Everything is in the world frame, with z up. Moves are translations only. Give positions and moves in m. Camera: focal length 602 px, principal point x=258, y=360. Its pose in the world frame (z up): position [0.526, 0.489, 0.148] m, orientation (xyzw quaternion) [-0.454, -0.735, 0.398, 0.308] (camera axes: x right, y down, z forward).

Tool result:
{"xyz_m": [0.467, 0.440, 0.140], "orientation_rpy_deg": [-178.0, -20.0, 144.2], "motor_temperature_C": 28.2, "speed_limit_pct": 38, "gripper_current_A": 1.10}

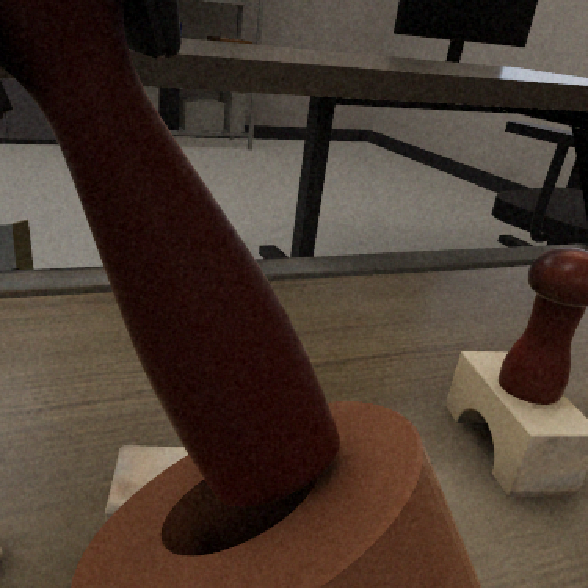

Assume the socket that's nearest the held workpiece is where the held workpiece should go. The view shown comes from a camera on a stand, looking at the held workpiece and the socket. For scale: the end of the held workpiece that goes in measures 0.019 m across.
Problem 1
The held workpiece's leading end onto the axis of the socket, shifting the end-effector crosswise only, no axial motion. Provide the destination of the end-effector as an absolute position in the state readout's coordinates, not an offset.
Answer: [0.470, 0.435, 0.137]
